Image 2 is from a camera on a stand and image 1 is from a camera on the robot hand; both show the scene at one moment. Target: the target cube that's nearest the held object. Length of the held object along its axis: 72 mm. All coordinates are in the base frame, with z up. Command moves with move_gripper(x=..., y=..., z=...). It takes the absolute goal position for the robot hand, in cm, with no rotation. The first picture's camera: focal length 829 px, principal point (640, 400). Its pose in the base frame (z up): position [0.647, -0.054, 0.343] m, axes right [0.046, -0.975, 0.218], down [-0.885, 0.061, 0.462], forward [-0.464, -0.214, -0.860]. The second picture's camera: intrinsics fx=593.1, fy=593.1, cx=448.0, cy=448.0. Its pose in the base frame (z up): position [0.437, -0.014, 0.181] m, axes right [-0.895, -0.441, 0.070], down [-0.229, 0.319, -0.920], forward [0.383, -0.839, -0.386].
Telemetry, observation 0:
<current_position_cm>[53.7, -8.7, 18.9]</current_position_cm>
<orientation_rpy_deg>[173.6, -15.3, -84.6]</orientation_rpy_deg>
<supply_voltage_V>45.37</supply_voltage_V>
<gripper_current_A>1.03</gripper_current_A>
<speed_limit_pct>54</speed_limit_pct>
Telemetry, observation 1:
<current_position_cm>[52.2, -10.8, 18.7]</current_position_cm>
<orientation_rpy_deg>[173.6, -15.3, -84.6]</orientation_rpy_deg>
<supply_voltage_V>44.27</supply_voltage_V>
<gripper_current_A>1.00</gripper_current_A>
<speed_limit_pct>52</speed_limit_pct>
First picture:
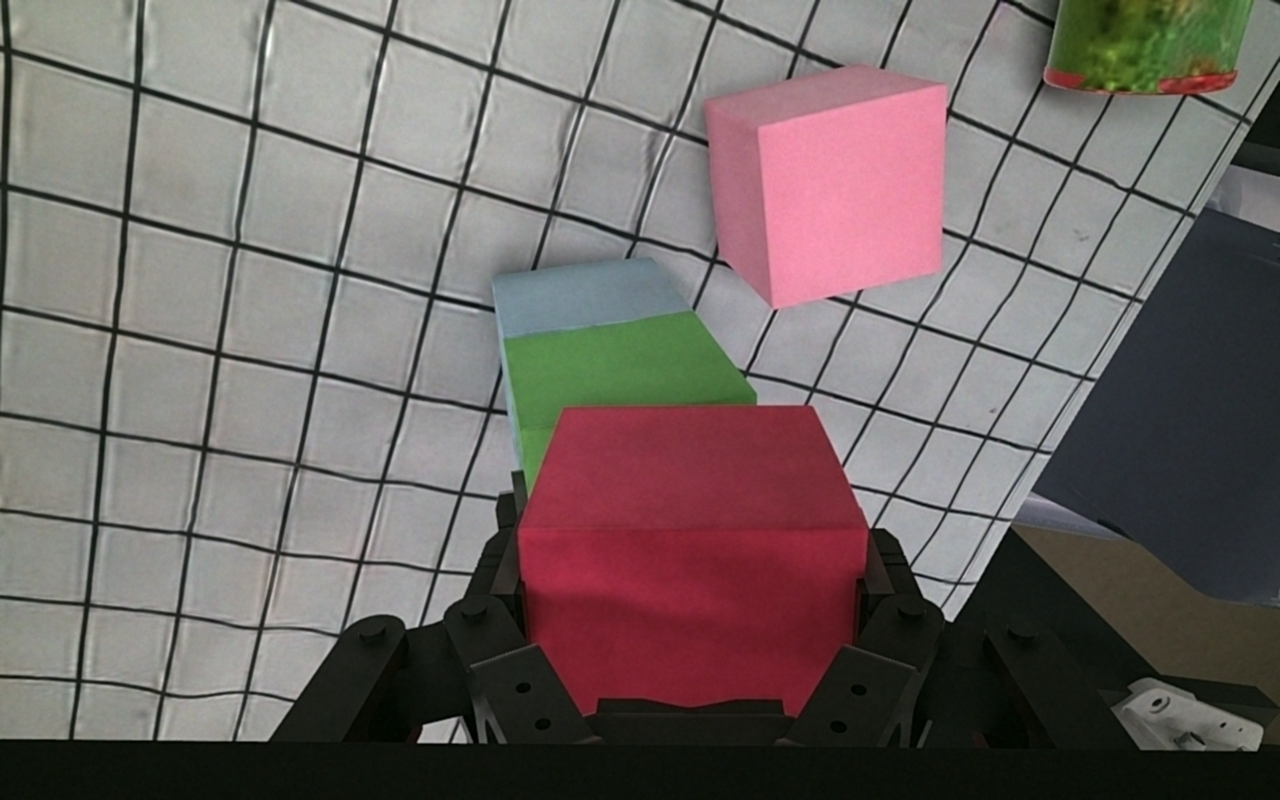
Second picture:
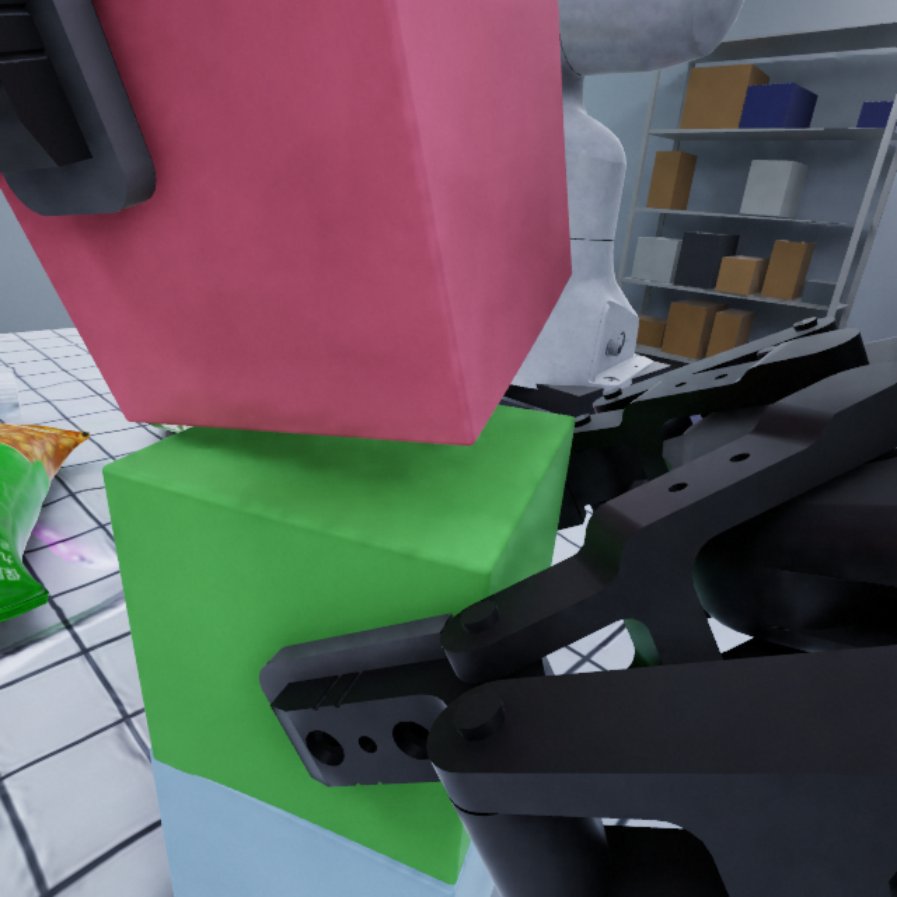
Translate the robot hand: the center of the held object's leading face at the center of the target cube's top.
move_gripper(x=51.5, y=-10.0, z=17.1)
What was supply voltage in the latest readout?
44.27 V
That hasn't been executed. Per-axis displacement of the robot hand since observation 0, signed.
[-1.5, -2.1, -0.2]
